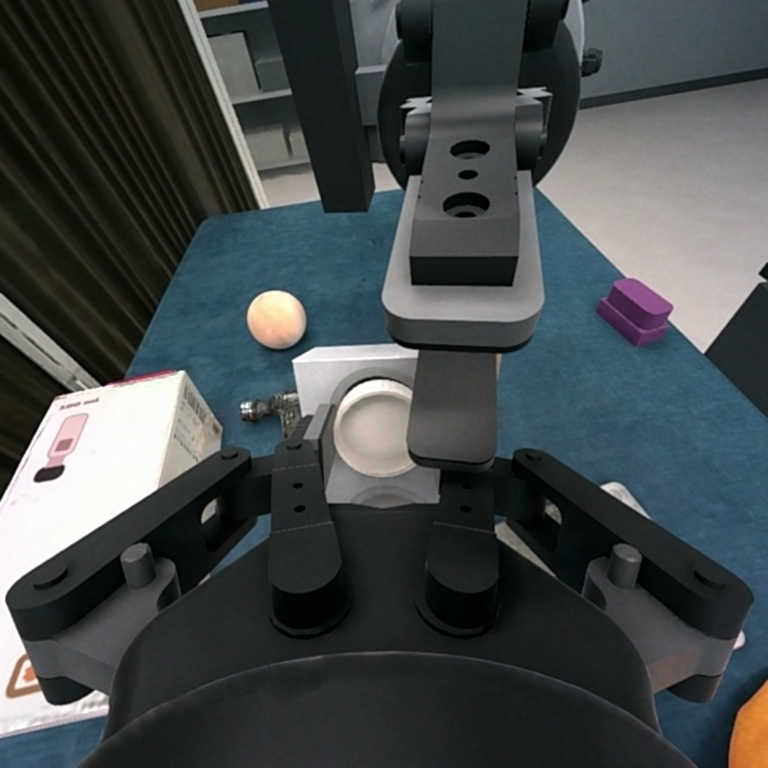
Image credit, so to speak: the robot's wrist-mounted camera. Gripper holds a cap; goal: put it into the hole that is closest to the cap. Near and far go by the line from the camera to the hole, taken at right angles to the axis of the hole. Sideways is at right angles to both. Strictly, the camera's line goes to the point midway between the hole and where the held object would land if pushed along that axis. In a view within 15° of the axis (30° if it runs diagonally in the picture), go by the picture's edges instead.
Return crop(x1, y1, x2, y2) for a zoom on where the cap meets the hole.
crop(290, 340, 470, 520)
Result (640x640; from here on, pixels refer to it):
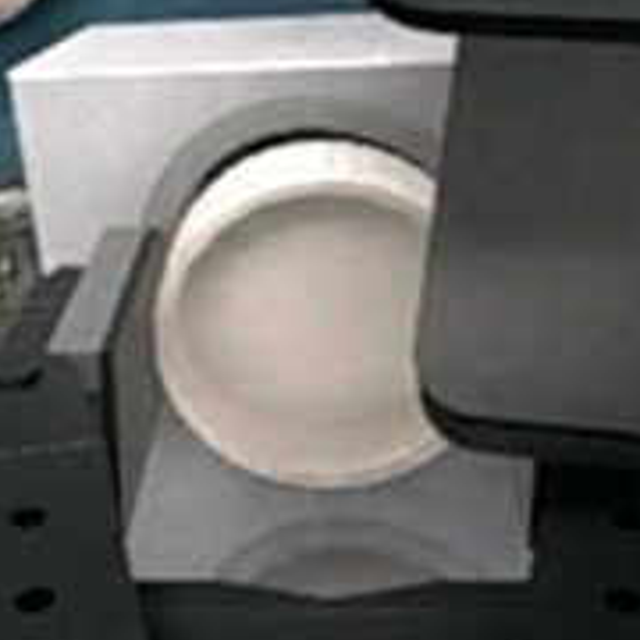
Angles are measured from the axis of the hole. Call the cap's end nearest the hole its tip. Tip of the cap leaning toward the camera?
No
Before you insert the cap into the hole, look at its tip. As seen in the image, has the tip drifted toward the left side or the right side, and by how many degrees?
The left side, 11 degrees
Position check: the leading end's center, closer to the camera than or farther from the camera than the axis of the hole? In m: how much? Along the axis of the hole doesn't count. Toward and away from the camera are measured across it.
Closer, 0.0039 m
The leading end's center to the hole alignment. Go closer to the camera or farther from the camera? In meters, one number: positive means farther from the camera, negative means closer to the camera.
0.0039
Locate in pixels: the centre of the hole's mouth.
(324, 285)
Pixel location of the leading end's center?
(326, 286)
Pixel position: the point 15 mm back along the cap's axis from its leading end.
(325, 338)
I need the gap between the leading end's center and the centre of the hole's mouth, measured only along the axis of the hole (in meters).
0.0073 m
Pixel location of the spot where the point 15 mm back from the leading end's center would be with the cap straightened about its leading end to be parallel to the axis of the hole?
(298, 337)
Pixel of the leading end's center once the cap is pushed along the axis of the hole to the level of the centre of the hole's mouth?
(338, 264)
